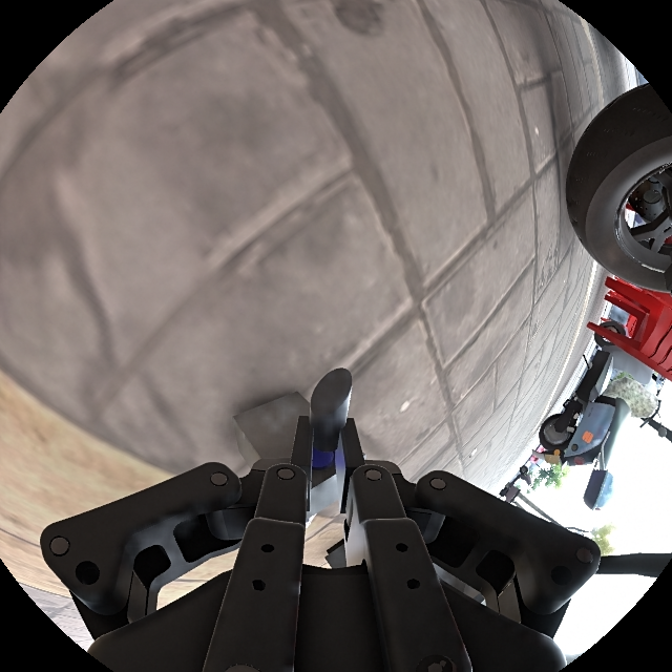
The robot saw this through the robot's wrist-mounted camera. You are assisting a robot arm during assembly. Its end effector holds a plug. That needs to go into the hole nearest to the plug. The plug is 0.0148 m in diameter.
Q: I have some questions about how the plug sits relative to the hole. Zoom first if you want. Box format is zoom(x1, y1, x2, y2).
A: zoom(240, 310, 400, 470)
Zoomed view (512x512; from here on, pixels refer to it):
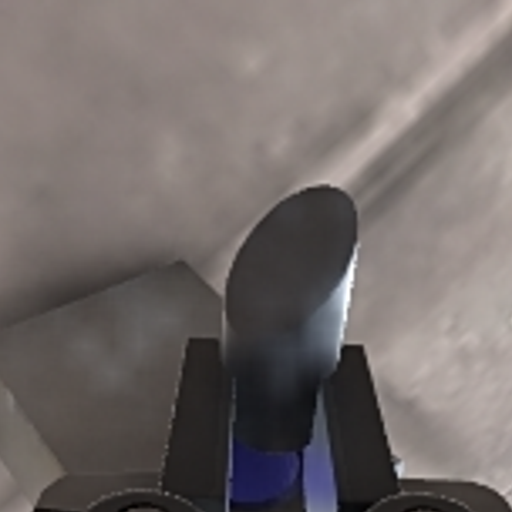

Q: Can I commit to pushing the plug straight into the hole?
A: No. Move the plug 3.1 mm left and 1.8 mm farther from the camera. Then push it straight in.
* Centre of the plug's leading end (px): (272, 421)
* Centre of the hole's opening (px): (246, 460)
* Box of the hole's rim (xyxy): [193, 421, 298, 502]
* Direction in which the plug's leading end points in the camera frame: [-0.09, 0.88, 0.47]
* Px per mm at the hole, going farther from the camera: 5.2
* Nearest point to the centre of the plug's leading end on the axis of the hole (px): (250, 409)
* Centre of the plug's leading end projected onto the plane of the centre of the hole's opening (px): (266, 472)
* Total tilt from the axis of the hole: 1 deg
